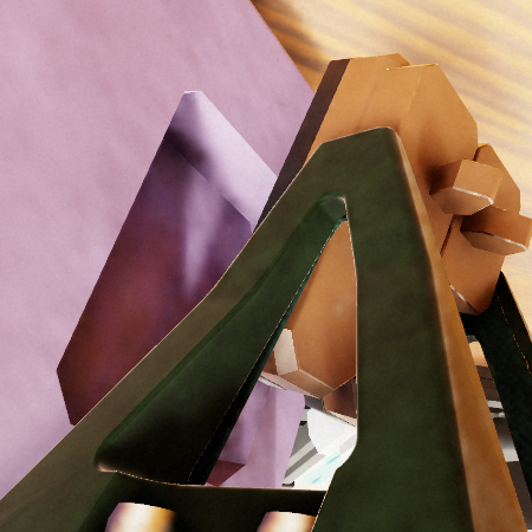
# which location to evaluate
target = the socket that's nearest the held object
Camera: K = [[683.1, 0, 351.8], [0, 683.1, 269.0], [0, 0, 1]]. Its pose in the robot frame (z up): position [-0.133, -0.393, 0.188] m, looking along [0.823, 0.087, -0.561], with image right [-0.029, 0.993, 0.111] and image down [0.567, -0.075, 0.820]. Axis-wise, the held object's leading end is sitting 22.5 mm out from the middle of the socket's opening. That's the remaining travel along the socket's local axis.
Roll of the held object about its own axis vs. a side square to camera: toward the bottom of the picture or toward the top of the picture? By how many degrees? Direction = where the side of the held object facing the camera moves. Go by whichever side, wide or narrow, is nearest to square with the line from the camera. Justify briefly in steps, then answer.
Across its leading end, its midline runs from [286, 394] to [394, 123]
Square to the camera, that would run from [327, 401] to [360, 97]
So it's rolled about 24° toward the top of the picture
So: 24° up

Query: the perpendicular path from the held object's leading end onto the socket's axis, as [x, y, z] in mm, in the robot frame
[-4.3, -8.5, 13.2]

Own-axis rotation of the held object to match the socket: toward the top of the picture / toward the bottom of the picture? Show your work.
Across its leading end, its midline runs from [286, 394] to [394, 123]
Matched to the socket, that would run from [280, 391] to [398, 129]
So it's rolled about 3° toward the bottom of the picture
So: Up

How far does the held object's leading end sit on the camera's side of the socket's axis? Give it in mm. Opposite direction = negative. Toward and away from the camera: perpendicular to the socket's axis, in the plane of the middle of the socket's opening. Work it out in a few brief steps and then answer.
Leading end at [344, 250], socket at [214, 295]
Gap along the axis ≈ 22.5 mm
Pushed straight in, it lands at [256, 252]
Its miss has a component of 41.8 px further from the camera
Scale that way ≈ 3.1 px/mm
Offset = 41.8 / 3.1 = 13.5 mm
So: -13.5

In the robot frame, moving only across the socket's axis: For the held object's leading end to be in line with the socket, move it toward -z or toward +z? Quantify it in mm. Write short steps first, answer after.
Move toward the bottom of the picture ≈ 9.0 mm, along [0.56, -0.07, 0.82]
Move further from the camera ≈ -13.5 mm, along [0.70, 0.58, -0.43]
z: 9.0 × 0.82 + -13.5 × -0.43 = 13.2 mm
So: 13.2 mm +z

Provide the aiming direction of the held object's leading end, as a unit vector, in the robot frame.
[0.48, -0.71, -0.52]

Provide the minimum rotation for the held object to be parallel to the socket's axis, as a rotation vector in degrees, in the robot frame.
[-9, -3, -4]

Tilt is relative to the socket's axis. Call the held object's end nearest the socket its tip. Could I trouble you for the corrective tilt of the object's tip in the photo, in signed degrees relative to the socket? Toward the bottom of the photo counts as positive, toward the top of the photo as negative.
+6°

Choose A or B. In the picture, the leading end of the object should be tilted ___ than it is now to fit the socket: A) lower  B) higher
A

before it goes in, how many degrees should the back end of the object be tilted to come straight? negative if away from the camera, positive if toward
-8°
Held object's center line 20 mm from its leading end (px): [427, 259]
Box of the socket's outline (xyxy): [37, 78, 320, 495]
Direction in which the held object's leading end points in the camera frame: [-0.78, -0.10, 0.62]
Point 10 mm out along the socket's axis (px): [253, 296]
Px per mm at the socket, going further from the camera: 3.4
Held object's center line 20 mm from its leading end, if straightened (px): [435, 248]
